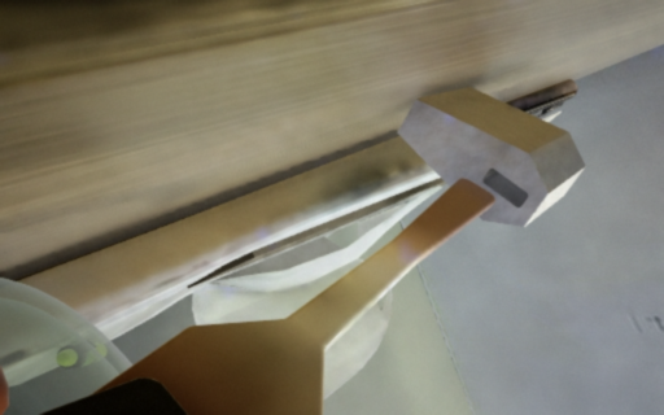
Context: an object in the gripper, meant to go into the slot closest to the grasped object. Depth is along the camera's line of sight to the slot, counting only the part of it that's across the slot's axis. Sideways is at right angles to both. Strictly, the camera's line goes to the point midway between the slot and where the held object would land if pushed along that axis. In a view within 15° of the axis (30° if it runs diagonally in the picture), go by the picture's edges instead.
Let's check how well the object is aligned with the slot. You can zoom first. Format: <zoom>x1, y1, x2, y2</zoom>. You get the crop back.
<zoom>400, 90, 560, 250</zoom>
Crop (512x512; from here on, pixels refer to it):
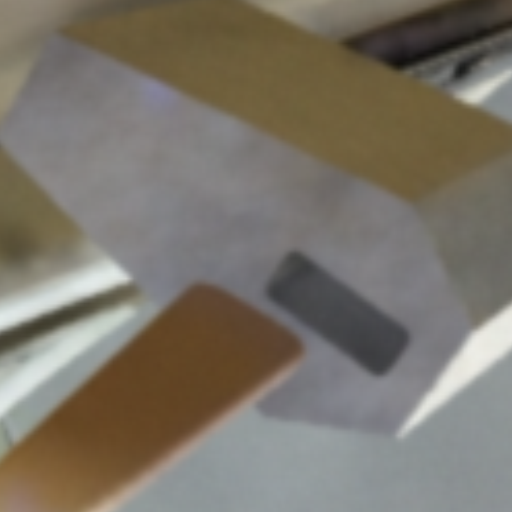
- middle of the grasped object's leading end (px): [250, 320]
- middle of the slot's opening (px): [336, 313]
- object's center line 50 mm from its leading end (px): [57, 482]
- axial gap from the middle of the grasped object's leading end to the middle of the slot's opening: 1.84 cm
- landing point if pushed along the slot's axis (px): [319, 283]
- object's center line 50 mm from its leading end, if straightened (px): [0, 459]
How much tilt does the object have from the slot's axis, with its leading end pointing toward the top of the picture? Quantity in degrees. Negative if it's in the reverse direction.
4
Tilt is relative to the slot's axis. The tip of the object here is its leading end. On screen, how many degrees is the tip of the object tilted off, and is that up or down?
4°, up
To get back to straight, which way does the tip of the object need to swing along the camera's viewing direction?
Toward the camera
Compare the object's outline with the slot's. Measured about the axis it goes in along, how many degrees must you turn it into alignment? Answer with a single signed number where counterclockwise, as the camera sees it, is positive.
-4 degrees
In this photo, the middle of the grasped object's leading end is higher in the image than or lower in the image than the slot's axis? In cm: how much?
higher, 0.33 cm
